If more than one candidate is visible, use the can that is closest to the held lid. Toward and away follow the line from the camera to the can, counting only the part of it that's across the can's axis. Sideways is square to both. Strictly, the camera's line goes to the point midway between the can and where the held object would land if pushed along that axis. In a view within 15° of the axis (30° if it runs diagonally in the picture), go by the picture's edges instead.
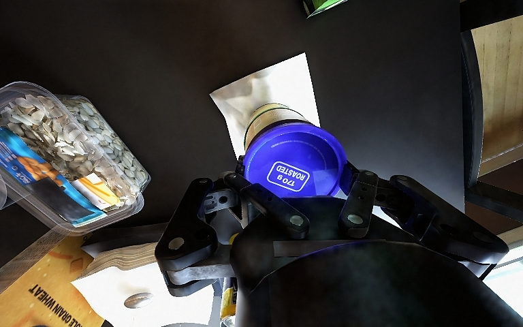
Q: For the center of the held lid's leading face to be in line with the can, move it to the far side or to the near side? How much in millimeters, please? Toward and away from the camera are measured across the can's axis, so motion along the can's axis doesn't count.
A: Near side, 1.2 mm
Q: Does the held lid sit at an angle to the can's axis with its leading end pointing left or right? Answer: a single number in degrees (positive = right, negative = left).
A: 3
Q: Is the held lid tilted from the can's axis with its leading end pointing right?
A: Yes
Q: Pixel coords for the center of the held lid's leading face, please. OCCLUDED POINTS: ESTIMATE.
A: [292, 172]
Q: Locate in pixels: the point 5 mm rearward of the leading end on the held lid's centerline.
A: [293, 175]
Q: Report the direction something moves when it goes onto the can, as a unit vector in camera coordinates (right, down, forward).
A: [-0.06, -0.43, 0.90]
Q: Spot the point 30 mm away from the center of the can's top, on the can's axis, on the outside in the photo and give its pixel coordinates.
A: [295, 178]
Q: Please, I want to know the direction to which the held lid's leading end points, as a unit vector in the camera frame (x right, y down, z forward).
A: [-0.02, -0.45, 0.89]
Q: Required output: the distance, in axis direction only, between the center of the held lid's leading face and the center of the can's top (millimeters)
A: 17.2 mm
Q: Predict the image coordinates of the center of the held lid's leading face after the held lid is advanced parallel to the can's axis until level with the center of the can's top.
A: [288, 163]
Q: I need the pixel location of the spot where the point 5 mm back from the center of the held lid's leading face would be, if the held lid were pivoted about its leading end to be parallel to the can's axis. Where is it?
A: [293, 175]
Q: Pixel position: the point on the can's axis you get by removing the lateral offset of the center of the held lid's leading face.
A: [292, 171]
